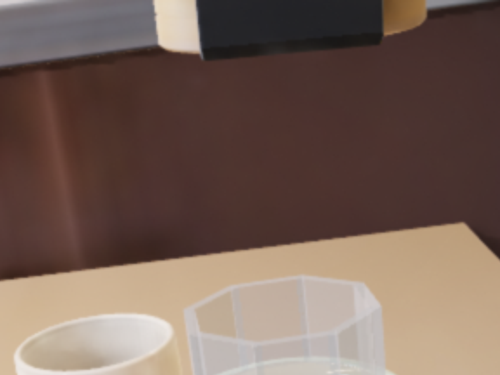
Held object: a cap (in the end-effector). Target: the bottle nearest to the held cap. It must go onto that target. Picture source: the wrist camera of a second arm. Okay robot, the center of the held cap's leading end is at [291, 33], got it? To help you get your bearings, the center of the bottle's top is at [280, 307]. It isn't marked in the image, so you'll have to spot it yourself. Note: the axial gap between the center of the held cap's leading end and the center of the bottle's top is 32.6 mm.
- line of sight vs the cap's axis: 84°
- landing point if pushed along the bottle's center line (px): [315, 294]
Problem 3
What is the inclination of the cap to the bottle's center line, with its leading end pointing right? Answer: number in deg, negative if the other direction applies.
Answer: -1
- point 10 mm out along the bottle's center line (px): [272, 231]
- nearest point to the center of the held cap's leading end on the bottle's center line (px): [252, 41]
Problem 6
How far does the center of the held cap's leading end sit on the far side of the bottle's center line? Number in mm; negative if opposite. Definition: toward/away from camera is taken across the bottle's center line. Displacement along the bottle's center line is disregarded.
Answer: 3.8
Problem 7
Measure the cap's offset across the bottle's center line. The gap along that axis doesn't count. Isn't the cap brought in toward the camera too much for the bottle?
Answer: No
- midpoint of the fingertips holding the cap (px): [278, 1]
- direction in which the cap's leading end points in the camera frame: [0.09, 0.90, 0.42]
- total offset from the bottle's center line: 6.1 mm
